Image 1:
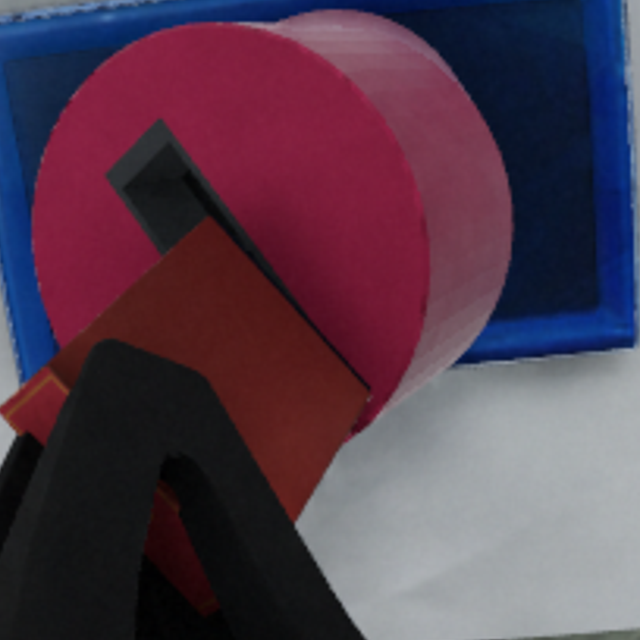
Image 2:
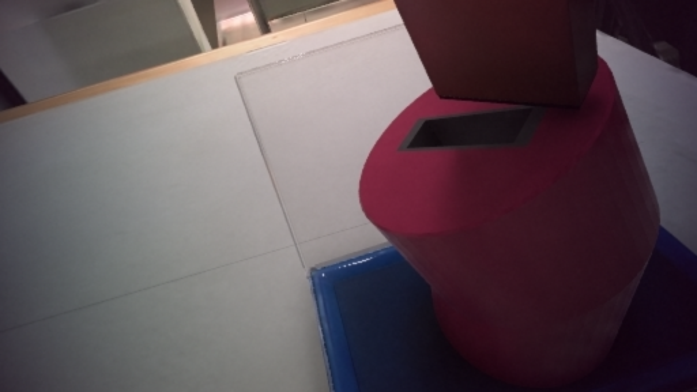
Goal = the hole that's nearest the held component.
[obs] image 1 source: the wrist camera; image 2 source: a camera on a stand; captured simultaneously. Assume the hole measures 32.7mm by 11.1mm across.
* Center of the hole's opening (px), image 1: (210, 254)
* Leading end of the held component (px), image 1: (269, 321)
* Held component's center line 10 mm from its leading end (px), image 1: (241, 355)
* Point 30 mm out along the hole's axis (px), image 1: (86, 293)
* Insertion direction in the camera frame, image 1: [0.50, -0.18, 0.85]
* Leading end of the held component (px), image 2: (510, 87)
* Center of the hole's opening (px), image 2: (463, 130)
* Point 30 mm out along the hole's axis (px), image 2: (399, 30)
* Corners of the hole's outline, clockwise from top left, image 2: (425, 120), (533, 107), (513, 143), (406, 148)
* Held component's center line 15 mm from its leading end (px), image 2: (495, 31)
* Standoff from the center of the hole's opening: 6.7 mm
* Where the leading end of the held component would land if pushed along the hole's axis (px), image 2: (522, 109)
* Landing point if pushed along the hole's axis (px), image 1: (292, 311)
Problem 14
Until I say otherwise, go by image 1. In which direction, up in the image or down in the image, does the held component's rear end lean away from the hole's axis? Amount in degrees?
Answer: 14.7° down
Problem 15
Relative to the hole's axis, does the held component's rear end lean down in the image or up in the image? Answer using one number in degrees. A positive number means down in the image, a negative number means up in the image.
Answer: 14.7
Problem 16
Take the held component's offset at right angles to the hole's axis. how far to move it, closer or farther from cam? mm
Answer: farther, 9.2 mm
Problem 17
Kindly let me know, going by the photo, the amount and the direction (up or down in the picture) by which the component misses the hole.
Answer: Down, 11.5 mm
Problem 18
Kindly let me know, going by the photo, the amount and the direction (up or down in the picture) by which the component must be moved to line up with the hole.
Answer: Up, 11.5 mm
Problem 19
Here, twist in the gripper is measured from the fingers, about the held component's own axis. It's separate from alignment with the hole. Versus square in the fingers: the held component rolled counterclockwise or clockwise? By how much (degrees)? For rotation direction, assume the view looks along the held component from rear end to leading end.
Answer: 0.3° clockwise
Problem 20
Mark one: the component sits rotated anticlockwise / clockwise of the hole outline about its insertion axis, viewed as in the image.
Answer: clockwise
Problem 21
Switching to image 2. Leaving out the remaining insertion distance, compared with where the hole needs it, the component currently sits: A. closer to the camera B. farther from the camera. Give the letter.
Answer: A
